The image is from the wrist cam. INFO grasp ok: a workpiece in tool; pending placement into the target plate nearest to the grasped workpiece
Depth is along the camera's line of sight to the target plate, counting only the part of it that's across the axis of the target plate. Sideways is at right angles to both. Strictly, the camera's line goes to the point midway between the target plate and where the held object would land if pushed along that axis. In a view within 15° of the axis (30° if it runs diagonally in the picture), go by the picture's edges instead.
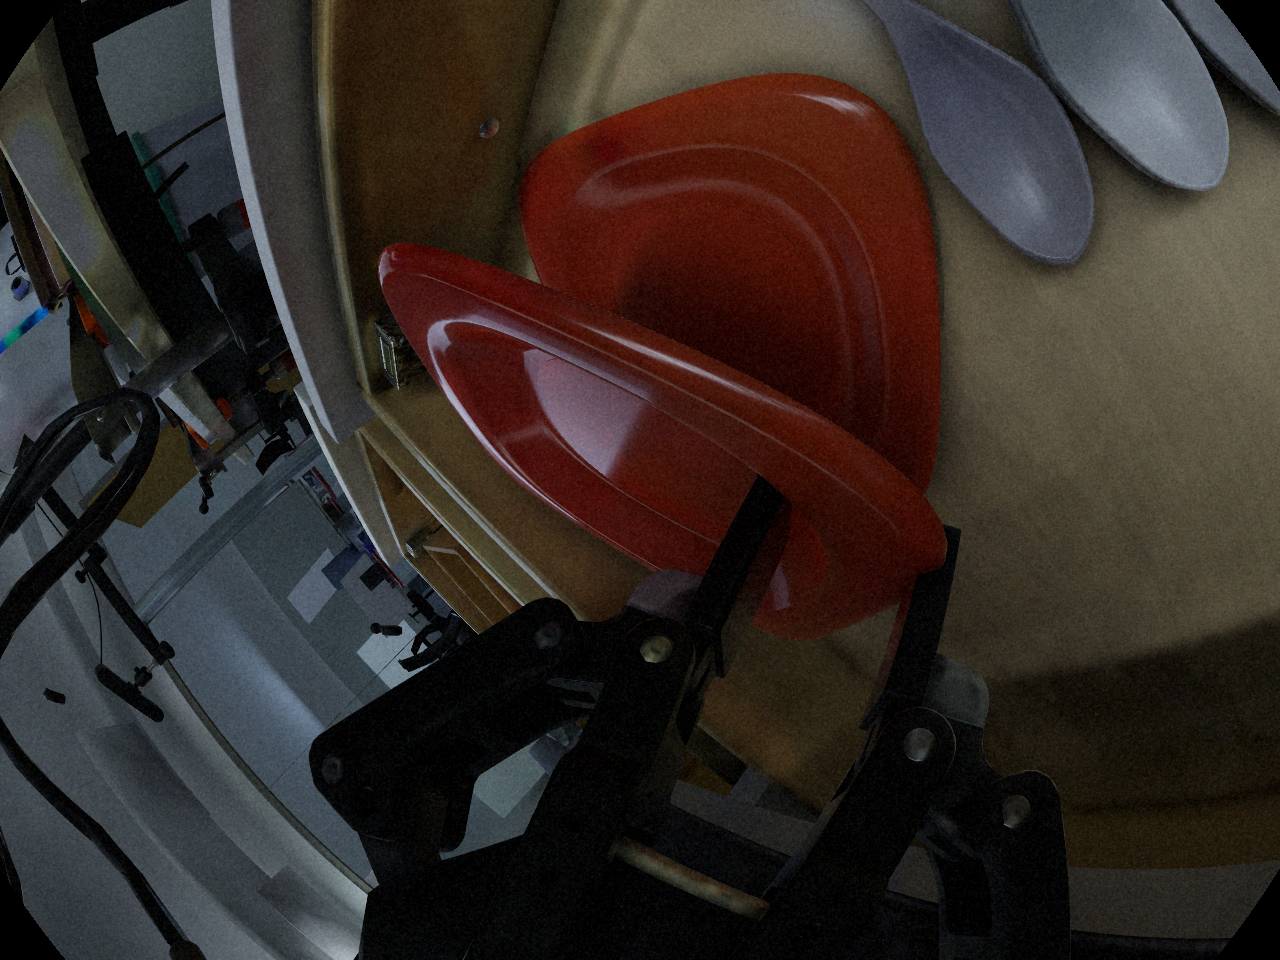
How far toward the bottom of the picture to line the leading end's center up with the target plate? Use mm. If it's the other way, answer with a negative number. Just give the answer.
-16.9
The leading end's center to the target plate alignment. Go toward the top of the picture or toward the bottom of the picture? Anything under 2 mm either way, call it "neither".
up
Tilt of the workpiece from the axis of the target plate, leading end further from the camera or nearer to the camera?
nearer
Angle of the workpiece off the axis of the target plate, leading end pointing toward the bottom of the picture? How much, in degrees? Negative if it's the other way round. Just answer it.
-10
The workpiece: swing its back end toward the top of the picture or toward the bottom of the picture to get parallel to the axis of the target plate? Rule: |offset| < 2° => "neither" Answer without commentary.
up
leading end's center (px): (649, 456)
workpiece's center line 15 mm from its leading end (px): (621, 497)
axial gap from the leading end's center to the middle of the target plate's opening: 47.4 mm
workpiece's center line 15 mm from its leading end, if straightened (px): (617, 489)
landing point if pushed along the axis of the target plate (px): (730, 375)
